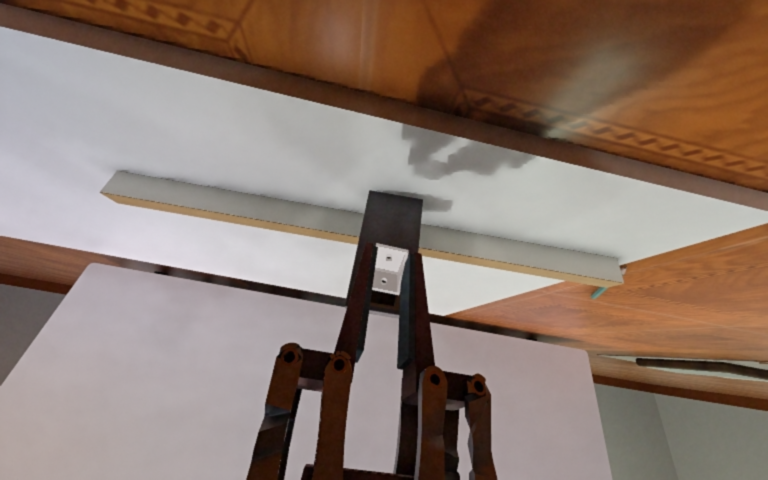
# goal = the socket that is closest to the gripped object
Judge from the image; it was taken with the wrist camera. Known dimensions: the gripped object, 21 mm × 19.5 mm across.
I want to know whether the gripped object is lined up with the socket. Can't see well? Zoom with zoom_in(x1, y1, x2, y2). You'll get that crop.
zoom_in(340, 240, 440, 340)
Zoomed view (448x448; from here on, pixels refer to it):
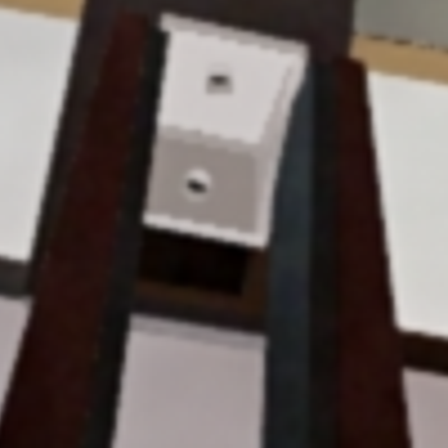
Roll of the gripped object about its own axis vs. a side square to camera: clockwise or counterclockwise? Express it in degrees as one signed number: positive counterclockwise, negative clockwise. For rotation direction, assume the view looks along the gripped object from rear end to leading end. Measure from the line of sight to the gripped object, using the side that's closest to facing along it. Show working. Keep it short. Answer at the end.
Across its leading end, its midline runs from [126, 165] to [264, 193]
Square to the camera, that would run from [129, 155] to [262, 204]
So it's rolled about 12° counterclockwise
So: 12
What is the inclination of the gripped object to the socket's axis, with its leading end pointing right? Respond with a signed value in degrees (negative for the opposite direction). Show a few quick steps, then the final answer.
Leading end at [195, 179]
20 mm back along its center line: [229, 87]
If it were straight, that would be at [208, 140]
The difference has a component of 22.9 px right
At about 7.45 px/mm, that's 22.9 / 7.45 = 3.1 mm
Its rear end leans asin(3.1 / 20) = 9° that way, so its leading end points left
So: -9
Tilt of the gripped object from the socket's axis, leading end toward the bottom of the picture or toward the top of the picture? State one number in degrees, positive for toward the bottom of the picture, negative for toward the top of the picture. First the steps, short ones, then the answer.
Leading end at [195, 179]
20 mm back along its center line: [229, 87]
If it were straight, that would be at [208, 140]
The difference has a component of 58.3 px toward the top of the picture
At about 7.15 px/mm, that's 58.3 / 7.15 = 8.2 mm
Its rear end leans asin(8.2 / 20) = 24° that way, so its leading end points toward the bottom of the picture
So: 24
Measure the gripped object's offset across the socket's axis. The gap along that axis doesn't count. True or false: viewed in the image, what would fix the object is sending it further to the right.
True
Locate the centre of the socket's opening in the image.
[192, 224]
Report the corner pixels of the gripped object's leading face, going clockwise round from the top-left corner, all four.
[133, 117], [265, 145], [263, 247], [118, 218]
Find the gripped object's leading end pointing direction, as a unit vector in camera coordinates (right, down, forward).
[-0.23, 0.74, 0.64]
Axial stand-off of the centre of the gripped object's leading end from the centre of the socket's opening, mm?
Unclear when looking along the axis: probably 14 to 34 mm. A side view would settle it.
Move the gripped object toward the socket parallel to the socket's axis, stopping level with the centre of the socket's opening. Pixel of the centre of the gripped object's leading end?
[182, 222]
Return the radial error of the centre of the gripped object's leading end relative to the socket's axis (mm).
1.9
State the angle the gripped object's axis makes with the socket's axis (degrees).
26
